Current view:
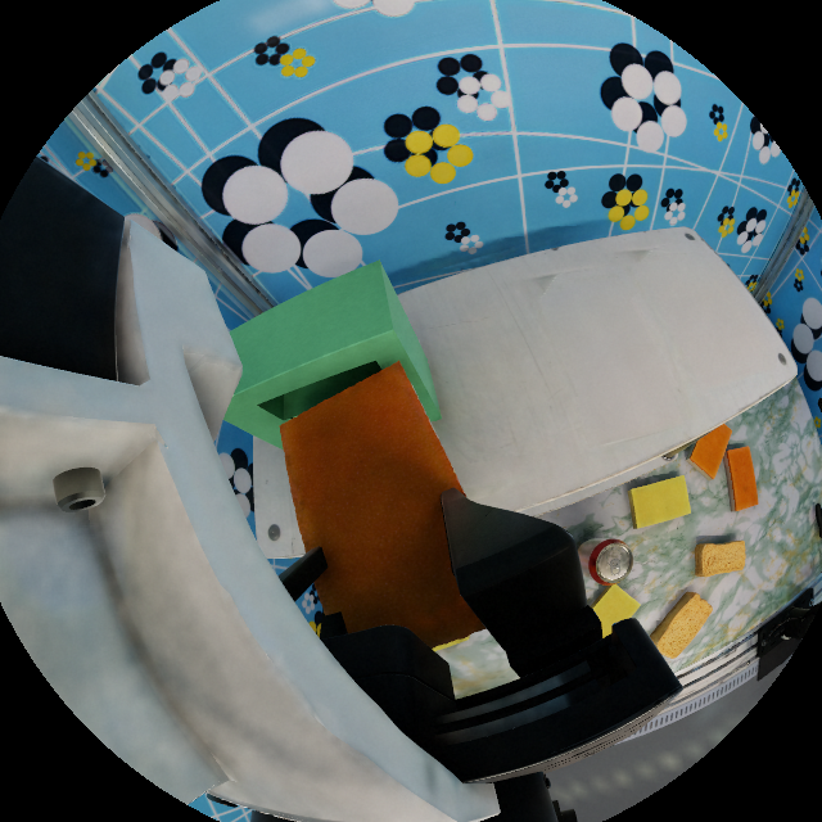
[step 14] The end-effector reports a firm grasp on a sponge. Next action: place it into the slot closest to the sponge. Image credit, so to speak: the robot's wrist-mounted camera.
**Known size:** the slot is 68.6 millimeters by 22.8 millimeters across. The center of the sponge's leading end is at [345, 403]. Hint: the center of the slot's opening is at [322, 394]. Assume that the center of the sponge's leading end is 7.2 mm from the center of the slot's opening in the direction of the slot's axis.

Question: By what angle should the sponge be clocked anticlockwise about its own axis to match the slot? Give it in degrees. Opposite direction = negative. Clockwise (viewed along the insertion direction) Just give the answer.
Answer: 0.6

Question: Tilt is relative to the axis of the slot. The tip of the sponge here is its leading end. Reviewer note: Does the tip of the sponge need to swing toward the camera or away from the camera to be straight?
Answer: The tip needs to swing 6.1° toward the camera.

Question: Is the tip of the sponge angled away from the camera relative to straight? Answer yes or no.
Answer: yes

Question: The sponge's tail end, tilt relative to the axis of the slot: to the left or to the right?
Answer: Right

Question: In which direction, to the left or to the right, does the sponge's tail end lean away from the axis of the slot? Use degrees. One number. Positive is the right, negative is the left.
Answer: 9.9

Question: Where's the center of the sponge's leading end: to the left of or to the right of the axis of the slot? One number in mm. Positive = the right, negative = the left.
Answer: 11

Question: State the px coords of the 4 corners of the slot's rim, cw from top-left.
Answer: [256, 405], [375, 360], [392, 383], [282, 421]

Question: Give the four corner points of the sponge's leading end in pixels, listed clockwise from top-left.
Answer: [278, 425], [399, 359], [412, 382], [302, 439]

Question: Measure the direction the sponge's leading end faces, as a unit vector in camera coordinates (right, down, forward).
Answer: [-0.36, -0.80, 0.49]

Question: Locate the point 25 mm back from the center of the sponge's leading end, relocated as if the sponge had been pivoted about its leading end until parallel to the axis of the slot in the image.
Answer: [350, 451]

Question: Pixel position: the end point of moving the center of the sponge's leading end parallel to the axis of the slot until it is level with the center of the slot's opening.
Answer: [344, 391]
